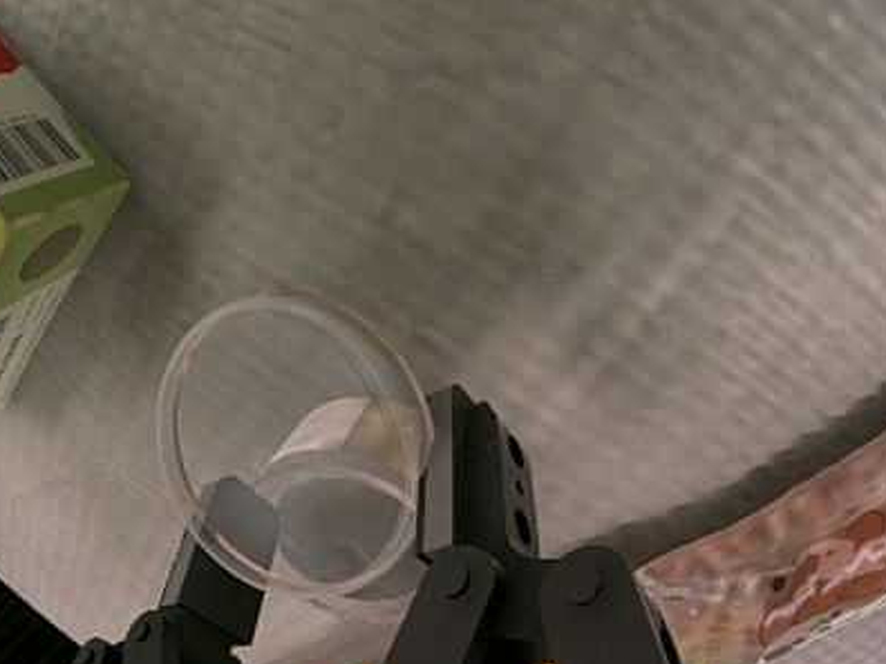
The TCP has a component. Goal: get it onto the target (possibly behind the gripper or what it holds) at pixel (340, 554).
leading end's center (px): (288,447)
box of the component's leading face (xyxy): [174, 290, 439, 589]
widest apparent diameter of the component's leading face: 307 px
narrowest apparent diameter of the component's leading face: 254 px
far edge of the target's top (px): (303,603)
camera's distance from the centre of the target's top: 15.9 cm
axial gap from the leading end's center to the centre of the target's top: 1.2 cm
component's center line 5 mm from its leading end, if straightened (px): (278,462)
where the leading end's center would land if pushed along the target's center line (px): (312,414)
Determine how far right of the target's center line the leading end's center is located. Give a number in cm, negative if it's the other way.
-2.2
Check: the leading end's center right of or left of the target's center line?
left
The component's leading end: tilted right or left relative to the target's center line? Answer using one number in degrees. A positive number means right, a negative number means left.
16
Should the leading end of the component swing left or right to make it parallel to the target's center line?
left
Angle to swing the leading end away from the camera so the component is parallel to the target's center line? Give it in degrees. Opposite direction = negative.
-16
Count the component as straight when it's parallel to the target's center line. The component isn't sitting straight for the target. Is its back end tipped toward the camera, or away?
Toward
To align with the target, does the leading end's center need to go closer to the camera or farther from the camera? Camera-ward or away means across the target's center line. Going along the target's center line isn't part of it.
farther
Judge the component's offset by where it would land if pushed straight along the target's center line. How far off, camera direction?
38 mm too close to the camera.
